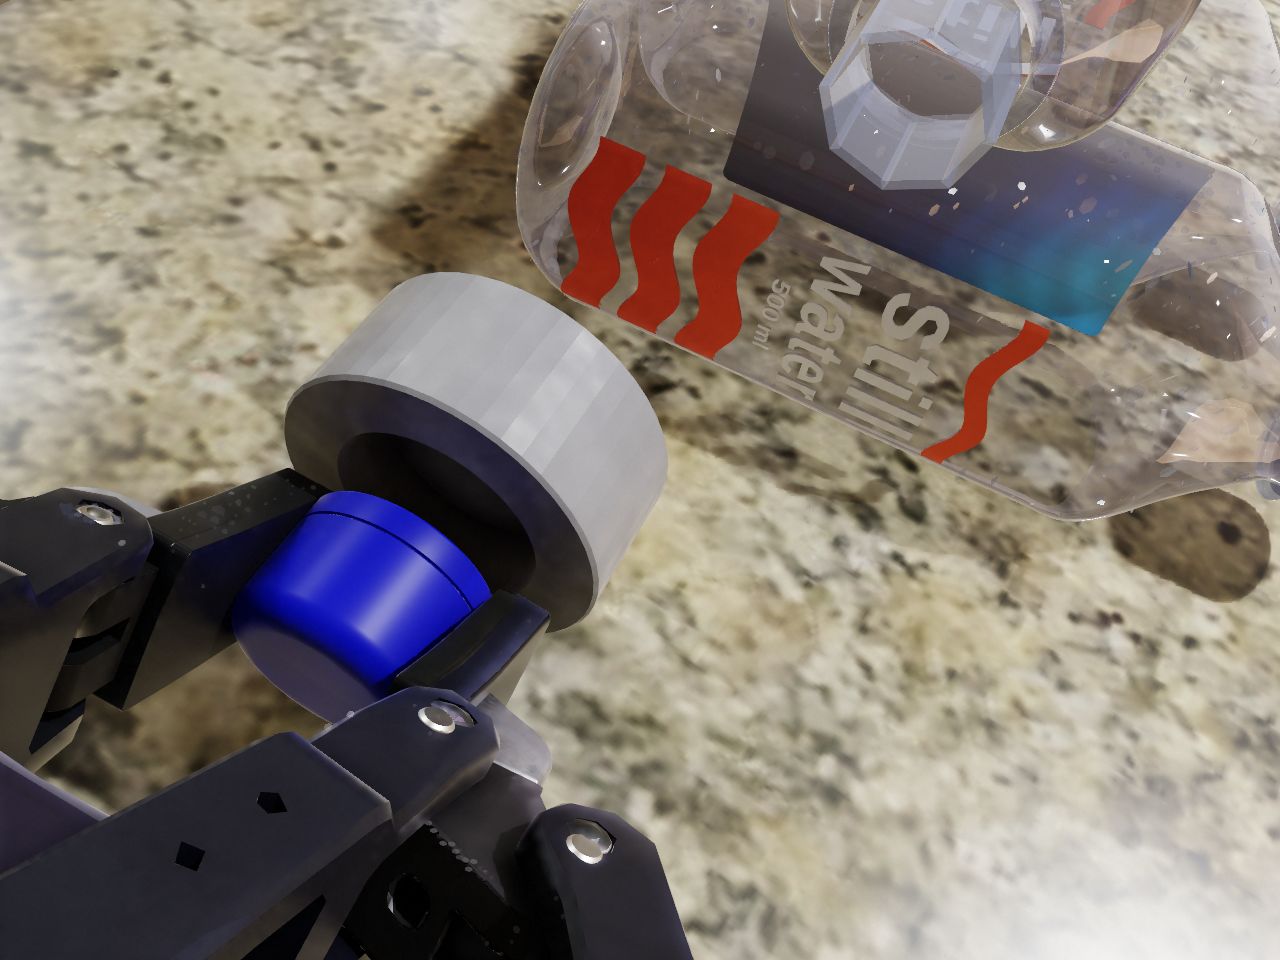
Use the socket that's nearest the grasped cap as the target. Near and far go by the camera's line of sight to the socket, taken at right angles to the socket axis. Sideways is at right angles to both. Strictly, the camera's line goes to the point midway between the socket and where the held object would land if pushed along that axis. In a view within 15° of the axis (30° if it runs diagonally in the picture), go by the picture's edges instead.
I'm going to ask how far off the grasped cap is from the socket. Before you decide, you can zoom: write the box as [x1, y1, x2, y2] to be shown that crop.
[300, 300, 660, 660]
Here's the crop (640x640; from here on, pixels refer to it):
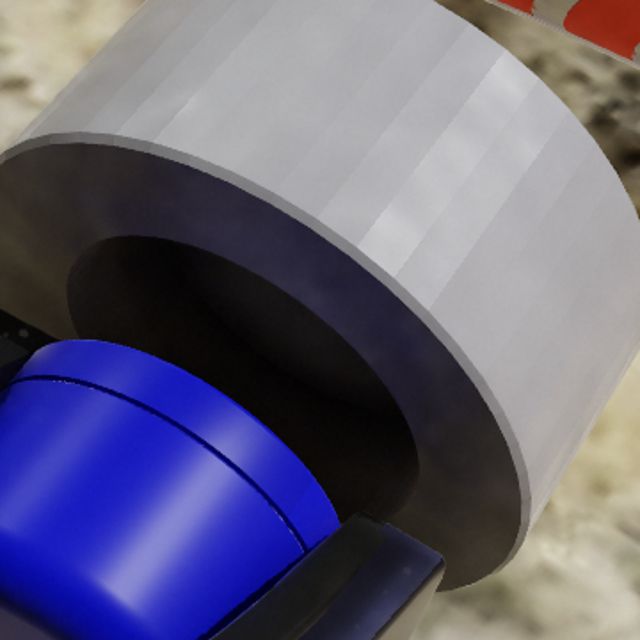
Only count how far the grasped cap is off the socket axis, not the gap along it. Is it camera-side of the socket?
No.
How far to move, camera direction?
3.1 mm toward the camera.
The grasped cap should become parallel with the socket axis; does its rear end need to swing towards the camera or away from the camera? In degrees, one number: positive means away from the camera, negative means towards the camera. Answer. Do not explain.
0
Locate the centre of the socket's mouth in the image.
x=240, y=387
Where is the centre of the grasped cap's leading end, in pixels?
x=185, y=470
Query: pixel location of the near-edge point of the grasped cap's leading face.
x=237, y=401
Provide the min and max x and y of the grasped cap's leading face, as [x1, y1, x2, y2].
[26, 336, 347, 591]
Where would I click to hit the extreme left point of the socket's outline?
x=71, y=264
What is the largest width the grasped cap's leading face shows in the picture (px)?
377 px
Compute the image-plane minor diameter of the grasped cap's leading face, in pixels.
160 px
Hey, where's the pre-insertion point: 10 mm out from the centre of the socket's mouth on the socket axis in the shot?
x=168, y=481
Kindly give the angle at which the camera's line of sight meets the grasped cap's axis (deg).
65 deg
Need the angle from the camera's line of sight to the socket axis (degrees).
62 deg
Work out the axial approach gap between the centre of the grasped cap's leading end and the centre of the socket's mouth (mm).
7.1 mm
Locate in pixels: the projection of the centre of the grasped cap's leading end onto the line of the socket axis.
x=190, y=453
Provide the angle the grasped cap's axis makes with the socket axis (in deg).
0 deg
